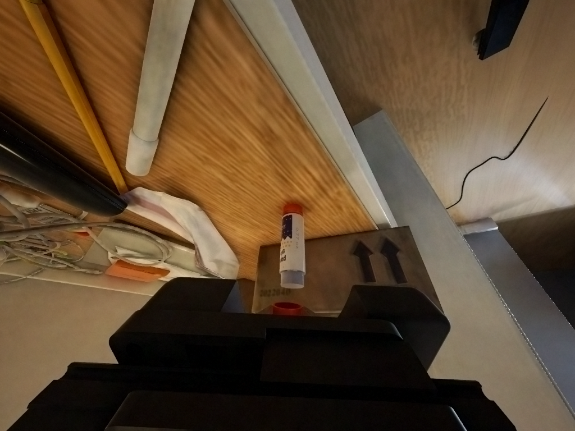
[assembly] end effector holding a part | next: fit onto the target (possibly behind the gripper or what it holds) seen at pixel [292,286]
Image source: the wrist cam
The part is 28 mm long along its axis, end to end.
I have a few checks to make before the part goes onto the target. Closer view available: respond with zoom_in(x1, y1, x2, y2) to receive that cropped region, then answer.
zoom_in(240, 260, 340, 360)
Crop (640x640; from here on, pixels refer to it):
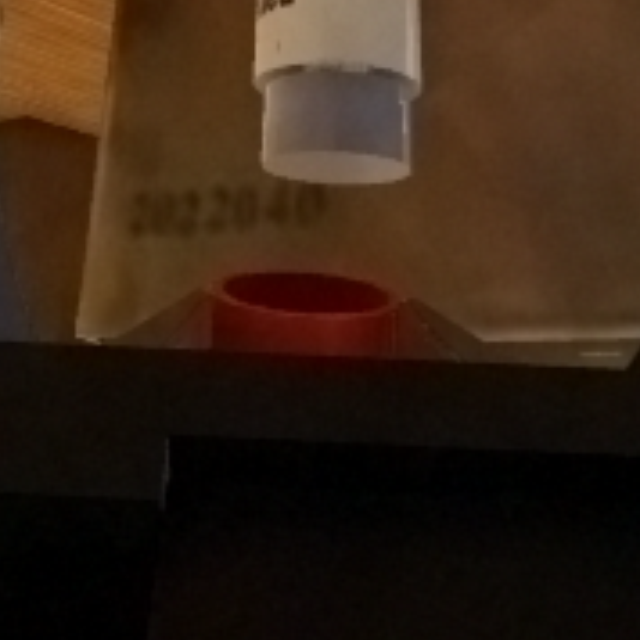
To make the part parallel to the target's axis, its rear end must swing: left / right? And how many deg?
1° right
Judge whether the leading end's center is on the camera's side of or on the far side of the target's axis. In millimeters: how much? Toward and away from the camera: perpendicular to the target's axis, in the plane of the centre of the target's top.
Unclear from this view: probably between 5.0 mm to the camera's side and 6.0 mm to the far side. I'd look again from closer, or from another side.
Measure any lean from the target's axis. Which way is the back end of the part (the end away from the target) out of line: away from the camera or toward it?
Away from the camera
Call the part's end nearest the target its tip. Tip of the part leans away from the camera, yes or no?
No
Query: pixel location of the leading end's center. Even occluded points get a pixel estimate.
(306, 291)
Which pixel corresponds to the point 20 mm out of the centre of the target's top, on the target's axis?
(332, 326)
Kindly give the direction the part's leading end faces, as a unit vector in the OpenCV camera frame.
[0.06, -0.96, 0.28]
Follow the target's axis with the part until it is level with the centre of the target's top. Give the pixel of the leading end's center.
(311, 167)
